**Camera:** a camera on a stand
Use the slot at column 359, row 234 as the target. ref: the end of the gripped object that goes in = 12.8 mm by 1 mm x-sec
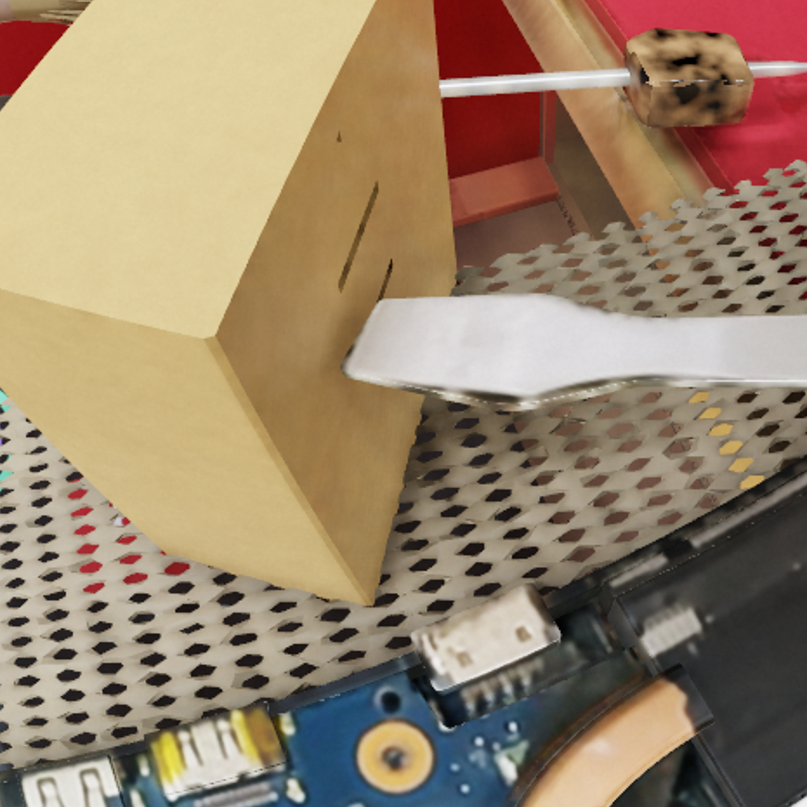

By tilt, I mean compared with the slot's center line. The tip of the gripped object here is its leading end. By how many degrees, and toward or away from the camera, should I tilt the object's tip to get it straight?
5 degrees, toward the camera.

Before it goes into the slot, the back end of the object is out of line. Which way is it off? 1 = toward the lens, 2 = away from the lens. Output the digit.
1

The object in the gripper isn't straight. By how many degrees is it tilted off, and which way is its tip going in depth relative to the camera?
5°, tip away from the camera

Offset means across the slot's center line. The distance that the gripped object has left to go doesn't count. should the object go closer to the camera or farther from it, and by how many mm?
farther from the camera, 1.6 mm

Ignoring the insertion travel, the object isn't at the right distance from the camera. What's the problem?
It's too close to the camera.

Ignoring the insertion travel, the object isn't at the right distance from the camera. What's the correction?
Move it farther from the camera.

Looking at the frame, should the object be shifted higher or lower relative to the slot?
Higher

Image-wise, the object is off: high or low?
Low

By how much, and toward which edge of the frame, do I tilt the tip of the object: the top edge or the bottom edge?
6° toward the top edge

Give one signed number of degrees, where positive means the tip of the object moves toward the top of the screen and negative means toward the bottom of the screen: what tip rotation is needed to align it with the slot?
6

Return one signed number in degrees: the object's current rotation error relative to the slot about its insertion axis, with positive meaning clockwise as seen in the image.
12

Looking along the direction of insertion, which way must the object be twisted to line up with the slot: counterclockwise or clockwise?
counterclockwise
